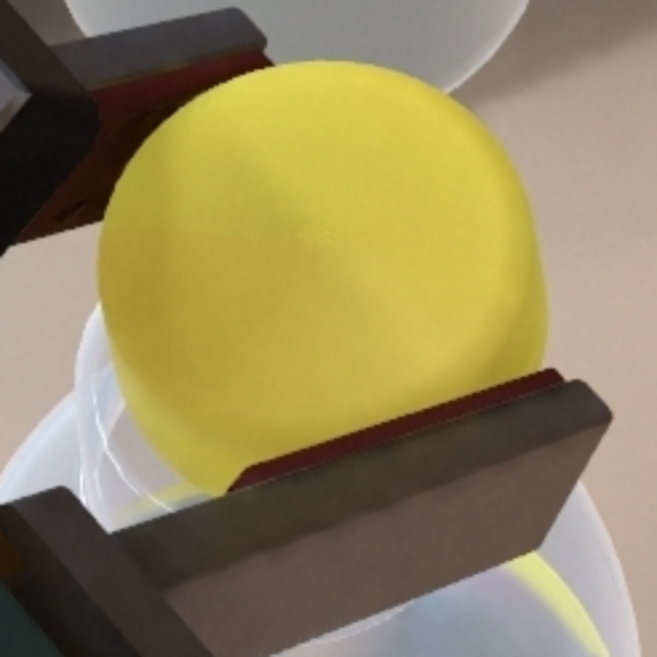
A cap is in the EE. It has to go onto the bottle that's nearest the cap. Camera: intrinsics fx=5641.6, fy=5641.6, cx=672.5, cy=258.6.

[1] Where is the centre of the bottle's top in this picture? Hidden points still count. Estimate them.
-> (275, 378)
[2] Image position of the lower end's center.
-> (330, 327)
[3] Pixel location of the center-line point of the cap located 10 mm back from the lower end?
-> (320, 278)
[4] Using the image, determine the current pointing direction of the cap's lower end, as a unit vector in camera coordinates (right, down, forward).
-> [0.04, 0.46, 0.89]
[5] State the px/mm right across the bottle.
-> 10.8
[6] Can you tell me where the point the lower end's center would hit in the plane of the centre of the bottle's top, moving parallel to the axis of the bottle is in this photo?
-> (331, 343)
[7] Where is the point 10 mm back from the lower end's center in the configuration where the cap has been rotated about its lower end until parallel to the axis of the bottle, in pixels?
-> (329, 272)
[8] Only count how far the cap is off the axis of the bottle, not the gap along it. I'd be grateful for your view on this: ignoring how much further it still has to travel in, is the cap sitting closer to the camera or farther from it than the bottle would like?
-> farther
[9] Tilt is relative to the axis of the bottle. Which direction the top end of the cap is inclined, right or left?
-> It is inclined to the left.
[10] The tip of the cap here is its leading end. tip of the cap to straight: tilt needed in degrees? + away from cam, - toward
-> -2.9°
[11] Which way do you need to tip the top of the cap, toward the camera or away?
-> away
